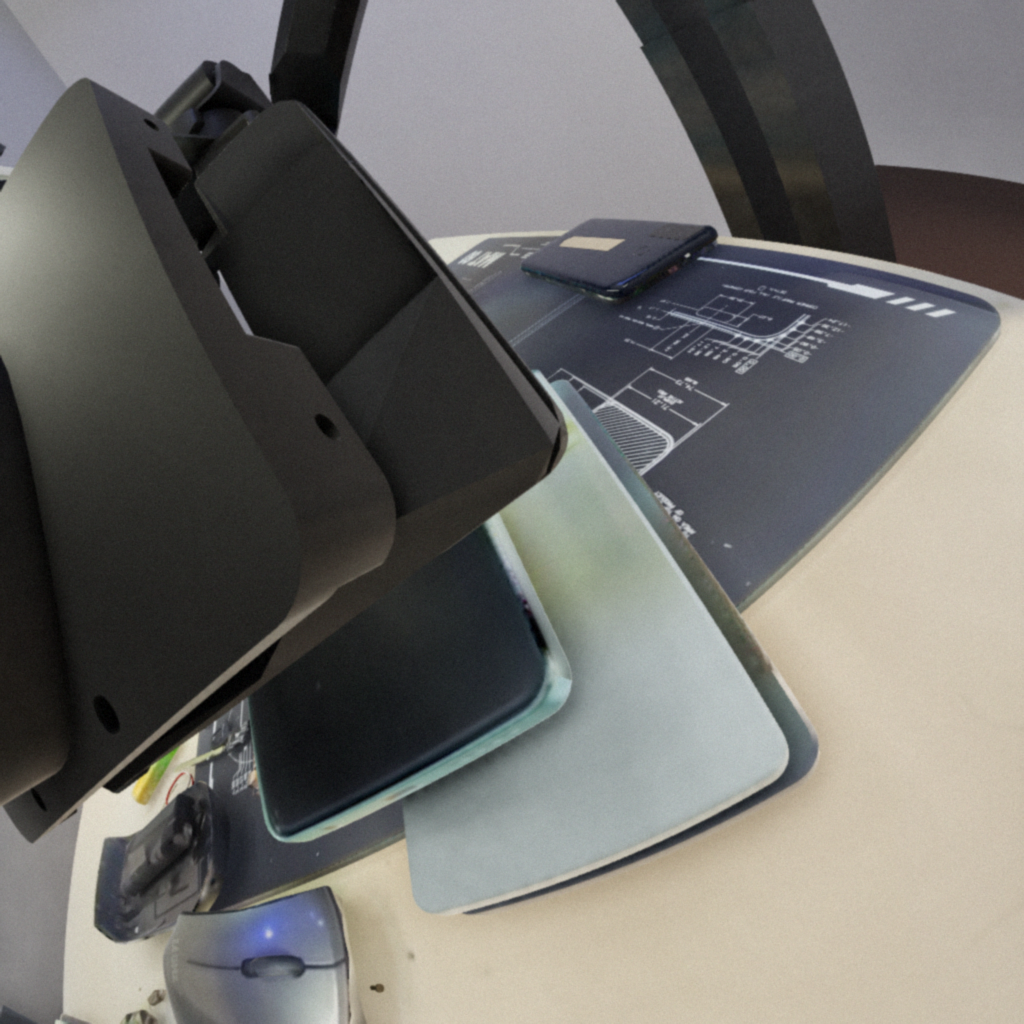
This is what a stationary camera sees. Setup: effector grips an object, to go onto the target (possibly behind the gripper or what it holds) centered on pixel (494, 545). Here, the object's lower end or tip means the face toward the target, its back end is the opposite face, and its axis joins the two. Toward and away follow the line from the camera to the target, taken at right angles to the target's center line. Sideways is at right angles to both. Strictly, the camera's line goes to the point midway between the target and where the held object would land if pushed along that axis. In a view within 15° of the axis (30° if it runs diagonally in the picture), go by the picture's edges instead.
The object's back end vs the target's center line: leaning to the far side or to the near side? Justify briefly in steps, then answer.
Lower end at (343, 496)
10 mm back along its center line: (317, 480)
If it were straight, that would be at (319, 472)
The difference has a component of 2.5 px to the near side
At about 1.13 px/mm, that's 2.5 / 1.13 = 2.2 mm
Its back end leans asin(2.2 / 10) = 13° that way, so its lower end points to the far side
=> near side
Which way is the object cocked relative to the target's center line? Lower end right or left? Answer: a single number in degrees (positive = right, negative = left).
11
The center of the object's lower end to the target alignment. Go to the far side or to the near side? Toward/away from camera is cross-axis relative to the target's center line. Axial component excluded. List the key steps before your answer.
Lower end at (343, 496), target at (494, 545)
Gap along the axis ≈ 28.2 mm
Pushed straight on, it lands at (406, 556)
Its miss has a component of 54.6 px to the far side
Scale that way ≈ 1.95 px/mm
Offset = 54.6 / 1.95 = 28.0 mm
=> near side
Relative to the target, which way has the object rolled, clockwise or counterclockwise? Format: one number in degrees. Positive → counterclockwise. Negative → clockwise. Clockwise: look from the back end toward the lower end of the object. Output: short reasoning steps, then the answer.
Across its lower end, its midline runs from (261, 571) to (452, 404)
Matched to the target, that would run from (261, 571) to (452, 404)
So it's rolled about 0°
=> 0
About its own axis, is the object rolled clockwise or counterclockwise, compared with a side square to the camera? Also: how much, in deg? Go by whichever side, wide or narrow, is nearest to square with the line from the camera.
32° clockwise
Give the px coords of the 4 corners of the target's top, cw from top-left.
(386, 466), (536, 365), (801, 760), (410, 917)
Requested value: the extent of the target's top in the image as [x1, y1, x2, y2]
[386, 365, 801, 917]
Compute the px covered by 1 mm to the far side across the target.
2.3
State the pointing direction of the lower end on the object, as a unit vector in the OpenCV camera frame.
[0.52, 0.41, 0.75]
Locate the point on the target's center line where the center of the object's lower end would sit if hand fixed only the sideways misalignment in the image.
(429, 472)
